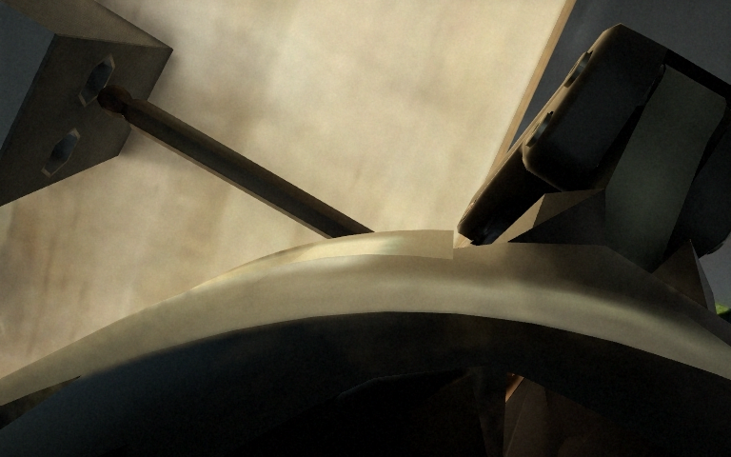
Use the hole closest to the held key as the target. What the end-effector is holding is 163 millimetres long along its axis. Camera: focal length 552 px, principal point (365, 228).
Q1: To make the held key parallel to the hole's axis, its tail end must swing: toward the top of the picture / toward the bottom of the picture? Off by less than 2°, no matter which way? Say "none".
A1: none
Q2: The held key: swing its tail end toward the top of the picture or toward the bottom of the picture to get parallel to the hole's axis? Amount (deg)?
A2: 0°
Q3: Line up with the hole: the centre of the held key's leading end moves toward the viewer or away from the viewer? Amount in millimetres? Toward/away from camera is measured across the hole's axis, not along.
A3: toward, 3.2 mm
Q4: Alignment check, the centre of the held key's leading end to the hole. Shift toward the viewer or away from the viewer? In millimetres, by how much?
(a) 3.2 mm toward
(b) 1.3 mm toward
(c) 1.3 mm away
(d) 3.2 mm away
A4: a
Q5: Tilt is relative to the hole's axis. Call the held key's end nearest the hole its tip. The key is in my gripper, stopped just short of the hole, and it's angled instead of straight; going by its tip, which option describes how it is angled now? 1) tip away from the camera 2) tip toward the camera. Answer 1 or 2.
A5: 1
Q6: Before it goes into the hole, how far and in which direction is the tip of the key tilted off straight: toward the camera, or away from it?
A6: 4° away from the camera
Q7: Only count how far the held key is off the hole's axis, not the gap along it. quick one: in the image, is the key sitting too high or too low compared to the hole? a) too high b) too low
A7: b
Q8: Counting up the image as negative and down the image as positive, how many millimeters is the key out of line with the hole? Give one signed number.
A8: +2.5 mm
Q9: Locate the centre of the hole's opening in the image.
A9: (97, 80)
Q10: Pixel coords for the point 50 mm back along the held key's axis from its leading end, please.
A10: (260, 185)
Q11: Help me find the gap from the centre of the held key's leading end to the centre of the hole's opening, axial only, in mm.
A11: 2.0 mm
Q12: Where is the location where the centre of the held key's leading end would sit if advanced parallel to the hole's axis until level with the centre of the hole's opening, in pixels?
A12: (96, 90)
